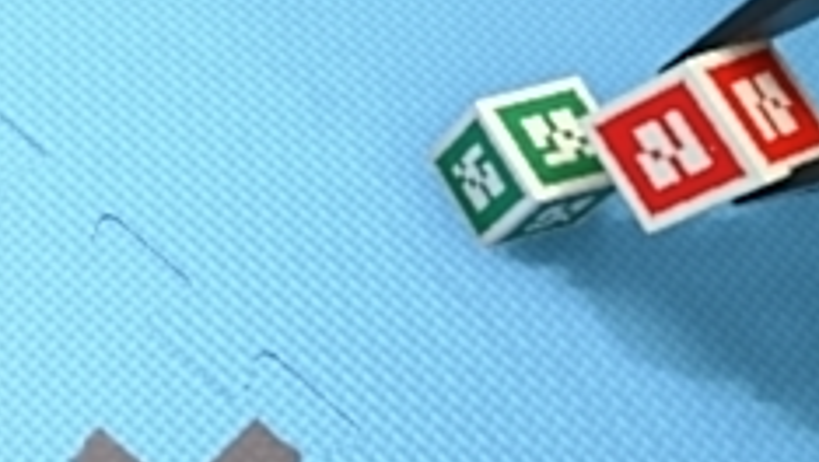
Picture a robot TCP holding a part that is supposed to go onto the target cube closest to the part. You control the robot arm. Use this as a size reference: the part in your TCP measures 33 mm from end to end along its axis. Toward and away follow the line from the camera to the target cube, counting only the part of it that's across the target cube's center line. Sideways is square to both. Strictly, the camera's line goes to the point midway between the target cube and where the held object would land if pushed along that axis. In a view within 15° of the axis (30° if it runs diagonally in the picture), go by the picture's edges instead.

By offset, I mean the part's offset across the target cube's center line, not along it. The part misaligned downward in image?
Yes
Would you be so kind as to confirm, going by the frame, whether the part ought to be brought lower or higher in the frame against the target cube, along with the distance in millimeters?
Higher, 20 mm
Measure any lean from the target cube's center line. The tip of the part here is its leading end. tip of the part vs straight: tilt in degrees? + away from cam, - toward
-11°
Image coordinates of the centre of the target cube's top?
(558, 136)
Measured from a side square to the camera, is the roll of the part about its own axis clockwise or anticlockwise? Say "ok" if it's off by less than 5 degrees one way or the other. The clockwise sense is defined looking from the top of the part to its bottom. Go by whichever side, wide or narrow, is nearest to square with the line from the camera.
ok
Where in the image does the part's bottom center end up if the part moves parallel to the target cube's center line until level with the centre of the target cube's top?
(606, 197)
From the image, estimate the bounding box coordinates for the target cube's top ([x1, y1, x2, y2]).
[475, 75, 644, 201]
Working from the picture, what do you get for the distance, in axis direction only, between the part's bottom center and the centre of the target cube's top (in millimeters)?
20 mm
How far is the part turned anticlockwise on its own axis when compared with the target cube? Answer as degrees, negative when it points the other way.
8
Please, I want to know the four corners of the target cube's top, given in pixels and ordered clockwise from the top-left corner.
(475, 101), (578, 75), (644, 173), (538, 201)
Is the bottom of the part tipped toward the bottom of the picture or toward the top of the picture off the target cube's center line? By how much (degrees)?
Up, 12 degrees
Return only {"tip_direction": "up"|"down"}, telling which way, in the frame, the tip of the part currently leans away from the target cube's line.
{"tip_direction": "up"}
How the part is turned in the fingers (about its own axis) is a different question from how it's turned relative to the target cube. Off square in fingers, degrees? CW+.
-5°
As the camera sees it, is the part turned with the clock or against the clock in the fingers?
against
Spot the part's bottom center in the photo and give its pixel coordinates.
(650, 161)
